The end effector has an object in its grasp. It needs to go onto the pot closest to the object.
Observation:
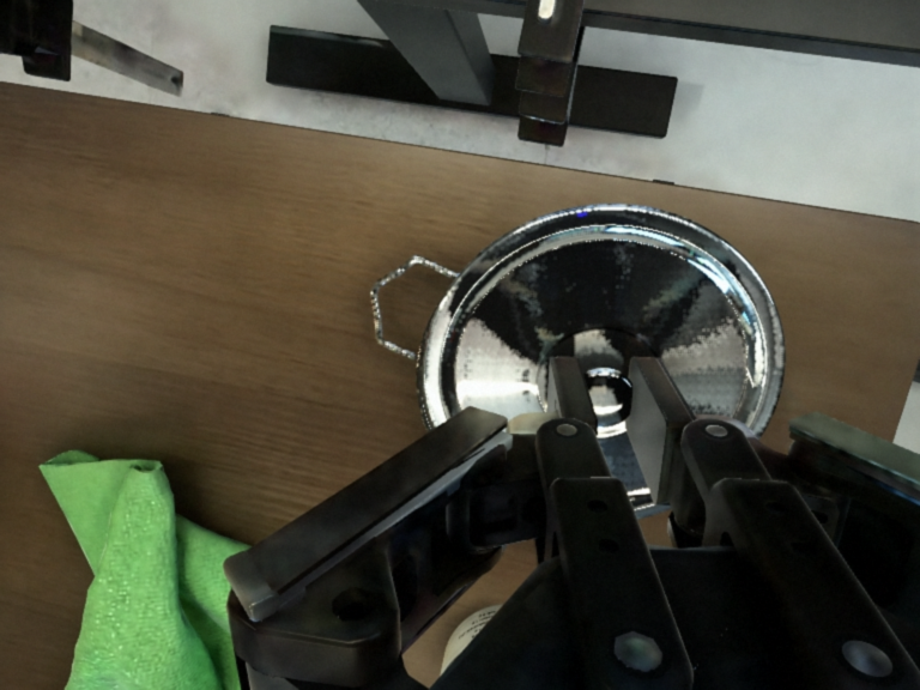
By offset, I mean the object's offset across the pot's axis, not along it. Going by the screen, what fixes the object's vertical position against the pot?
Bring it lower
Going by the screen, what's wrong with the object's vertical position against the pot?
It's high
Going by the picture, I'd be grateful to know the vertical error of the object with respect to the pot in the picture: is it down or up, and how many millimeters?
Up, 11.1 mm
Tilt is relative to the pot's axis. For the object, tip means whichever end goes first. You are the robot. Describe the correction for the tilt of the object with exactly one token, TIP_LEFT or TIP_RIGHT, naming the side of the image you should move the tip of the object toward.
TIP_RIGHT
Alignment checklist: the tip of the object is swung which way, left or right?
left
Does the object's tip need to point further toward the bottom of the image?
Yes
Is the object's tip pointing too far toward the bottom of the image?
No
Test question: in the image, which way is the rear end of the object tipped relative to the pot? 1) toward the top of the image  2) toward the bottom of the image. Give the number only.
2
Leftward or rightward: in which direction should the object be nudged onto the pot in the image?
Leftward
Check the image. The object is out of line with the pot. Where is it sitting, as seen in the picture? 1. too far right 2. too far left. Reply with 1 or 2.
1
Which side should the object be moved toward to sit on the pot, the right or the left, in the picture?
left
